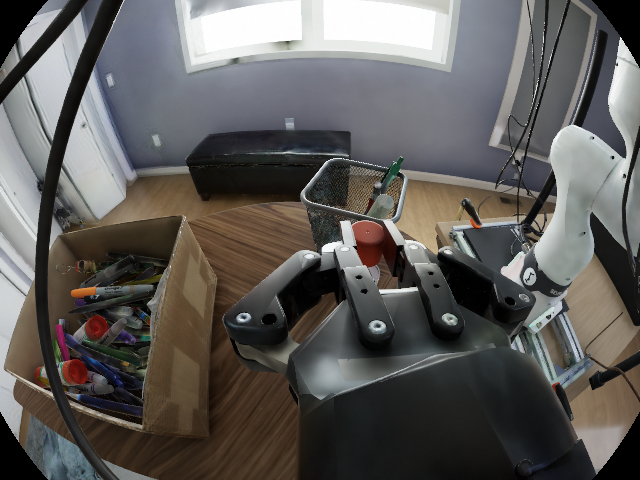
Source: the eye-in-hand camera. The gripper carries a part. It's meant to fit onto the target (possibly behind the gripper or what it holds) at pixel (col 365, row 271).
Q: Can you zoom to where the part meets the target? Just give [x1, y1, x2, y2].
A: [310, 220, 410, 320]
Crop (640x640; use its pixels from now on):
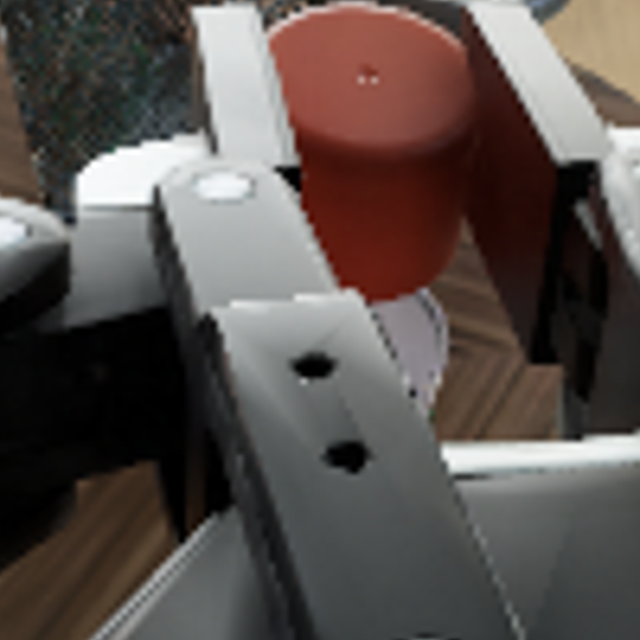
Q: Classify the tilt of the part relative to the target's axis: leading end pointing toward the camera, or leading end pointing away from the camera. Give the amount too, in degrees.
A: Toward, 4°
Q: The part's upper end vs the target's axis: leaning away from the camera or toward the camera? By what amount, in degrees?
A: Away, 4°
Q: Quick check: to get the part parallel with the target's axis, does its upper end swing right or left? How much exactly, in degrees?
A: Right, 2°
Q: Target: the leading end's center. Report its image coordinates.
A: [345, 219]
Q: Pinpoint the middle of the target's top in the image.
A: [356, 331]
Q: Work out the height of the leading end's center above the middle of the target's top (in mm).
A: 20.1 mm
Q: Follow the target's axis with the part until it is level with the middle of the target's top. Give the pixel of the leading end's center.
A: [322, 324]
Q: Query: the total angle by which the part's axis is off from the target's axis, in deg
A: 4°
